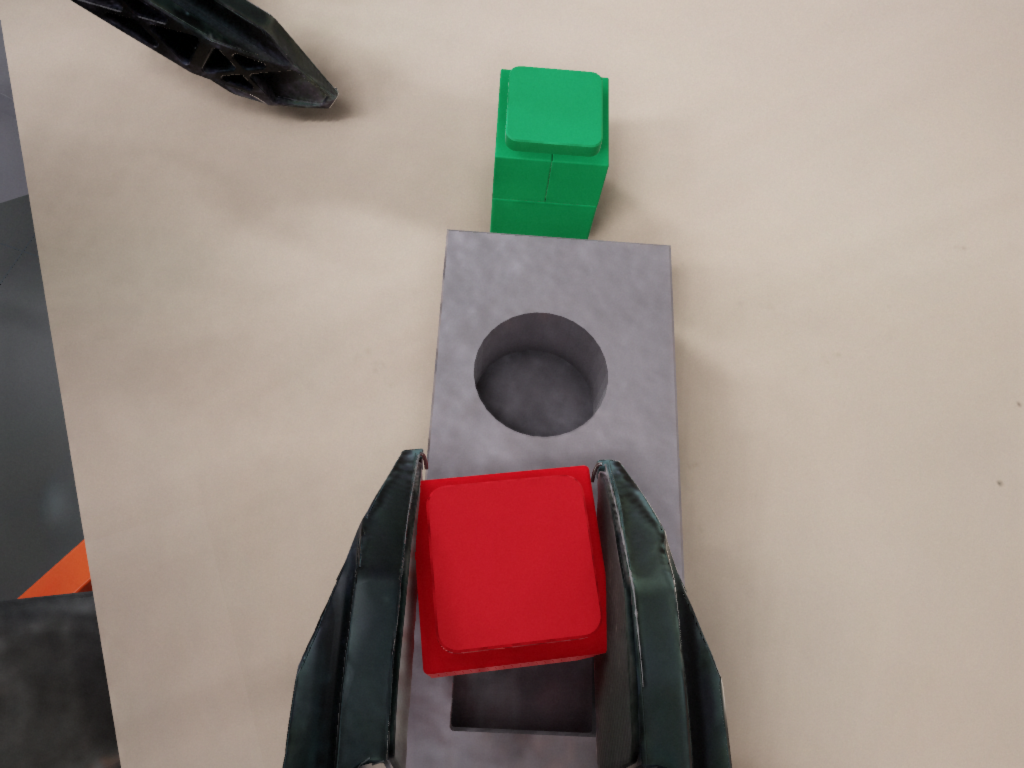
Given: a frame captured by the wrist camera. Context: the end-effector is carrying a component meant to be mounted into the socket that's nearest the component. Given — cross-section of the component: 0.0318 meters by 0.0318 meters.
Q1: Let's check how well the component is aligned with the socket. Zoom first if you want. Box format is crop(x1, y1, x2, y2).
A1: crop(230, 278, 720, 768)
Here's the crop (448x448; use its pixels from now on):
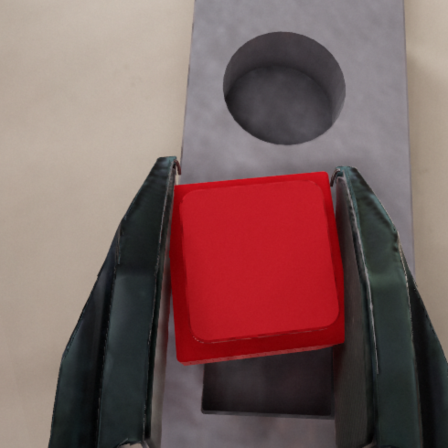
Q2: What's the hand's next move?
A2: Roll the component 9 deg clockwise, as seen from its rear end. Move the component 0.8 cm to the right and 1.2 cm toward the bottom of the picture. Then guide it straight in.
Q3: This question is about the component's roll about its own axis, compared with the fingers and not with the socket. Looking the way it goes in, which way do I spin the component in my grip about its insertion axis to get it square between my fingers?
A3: Clockwise
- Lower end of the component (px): [244, 285]
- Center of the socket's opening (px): [276, 339]
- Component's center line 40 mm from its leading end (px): [257, 259]
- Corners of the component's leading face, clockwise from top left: [172, 225], [302, 212], [321, 349], [182, 366]
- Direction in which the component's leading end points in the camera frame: [-0.07, 0.37, 0.93]
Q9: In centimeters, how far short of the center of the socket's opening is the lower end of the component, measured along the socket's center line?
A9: Can't tell exactly when looking along the axis: probably 0 to 1.5 cm. A look from the side would settle it.
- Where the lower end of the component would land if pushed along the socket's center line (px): [243, 288]
